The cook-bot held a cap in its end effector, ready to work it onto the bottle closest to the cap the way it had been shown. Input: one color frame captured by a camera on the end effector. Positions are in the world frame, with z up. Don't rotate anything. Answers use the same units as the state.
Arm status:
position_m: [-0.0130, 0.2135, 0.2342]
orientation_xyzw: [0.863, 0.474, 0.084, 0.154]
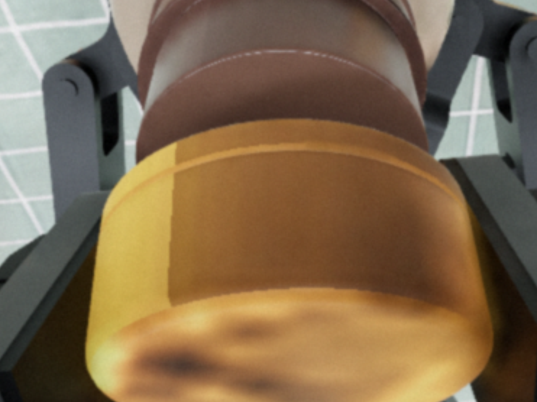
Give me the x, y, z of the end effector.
[-0.0130, 0.2135, 0.2342]
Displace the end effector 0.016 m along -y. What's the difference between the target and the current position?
[0.0000, -0.0160, 0.0000]
